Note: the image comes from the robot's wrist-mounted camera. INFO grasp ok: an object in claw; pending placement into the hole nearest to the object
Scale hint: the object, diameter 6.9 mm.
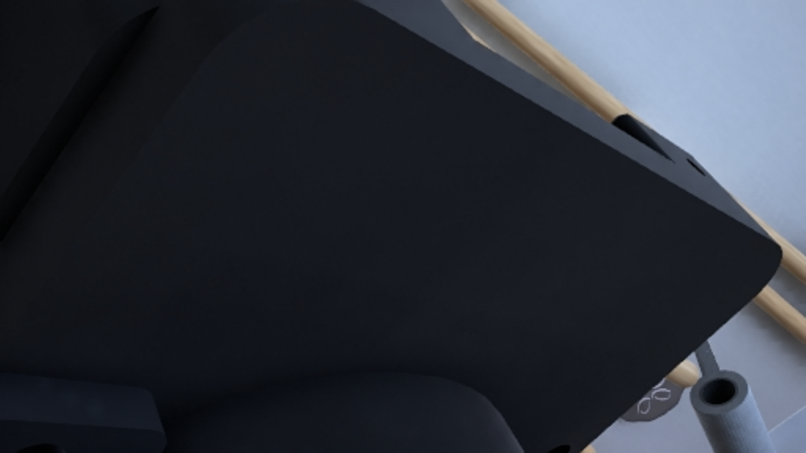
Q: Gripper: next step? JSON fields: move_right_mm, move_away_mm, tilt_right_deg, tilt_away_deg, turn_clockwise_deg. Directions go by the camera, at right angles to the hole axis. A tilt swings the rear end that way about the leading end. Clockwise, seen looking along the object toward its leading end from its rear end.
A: {"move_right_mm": 5.2, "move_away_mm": -4.3, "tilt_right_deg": 22, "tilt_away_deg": 13, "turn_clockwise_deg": 0}
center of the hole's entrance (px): (718, 391)
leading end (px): (689, 376)
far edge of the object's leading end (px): (683, 366)
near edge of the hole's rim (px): (723, 403)
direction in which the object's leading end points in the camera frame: [0.74, 0.43, 0.52]
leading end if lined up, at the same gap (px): (713, 380)
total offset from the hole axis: 6.8 mm
